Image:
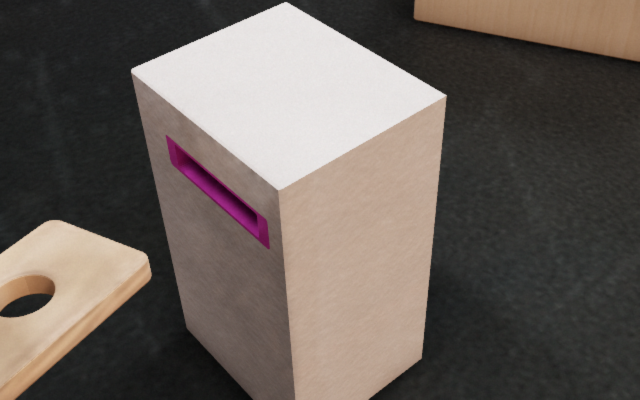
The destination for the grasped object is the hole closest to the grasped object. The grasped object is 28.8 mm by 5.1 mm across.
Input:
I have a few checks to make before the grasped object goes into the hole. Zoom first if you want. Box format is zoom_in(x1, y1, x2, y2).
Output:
zoom_in(0, 40, 360, 400)
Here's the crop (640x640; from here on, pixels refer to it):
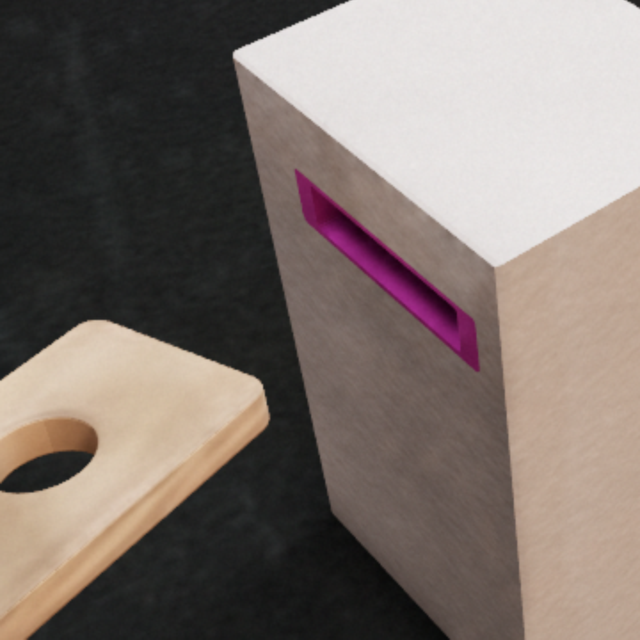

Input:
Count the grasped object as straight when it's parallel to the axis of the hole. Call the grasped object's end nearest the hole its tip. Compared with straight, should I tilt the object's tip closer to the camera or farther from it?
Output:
Closer to the camera.

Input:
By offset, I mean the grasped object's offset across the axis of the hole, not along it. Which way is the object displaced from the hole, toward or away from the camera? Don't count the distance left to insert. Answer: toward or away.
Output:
away

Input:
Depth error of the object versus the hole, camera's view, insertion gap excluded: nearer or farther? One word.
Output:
farther

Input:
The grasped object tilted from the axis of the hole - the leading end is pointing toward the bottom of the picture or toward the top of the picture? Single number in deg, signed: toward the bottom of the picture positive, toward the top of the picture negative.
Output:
-9

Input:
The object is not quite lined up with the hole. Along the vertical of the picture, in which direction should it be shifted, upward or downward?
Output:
Downward

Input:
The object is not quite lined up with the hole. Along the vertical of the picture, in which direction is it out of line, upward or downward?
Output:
Upward

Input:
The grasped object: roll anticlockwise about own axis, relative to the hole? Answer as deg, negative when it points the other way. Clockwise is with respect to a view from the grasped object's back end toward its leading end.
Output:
6

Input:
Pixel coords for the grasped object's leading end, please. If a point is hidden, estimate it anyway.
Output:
(184, 363)

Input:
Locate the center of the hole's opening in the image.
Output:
(382, 266)

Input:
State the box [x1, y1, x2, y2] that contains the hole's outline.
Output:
[310, 185, 461, 353]

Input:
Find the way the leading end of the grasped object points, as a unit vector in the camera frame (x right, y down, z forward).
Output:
[0.51, -0.51, 0.69]

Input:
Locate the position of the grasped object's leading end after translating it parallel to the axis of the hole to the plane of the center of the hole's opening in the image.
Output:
(366, 264)
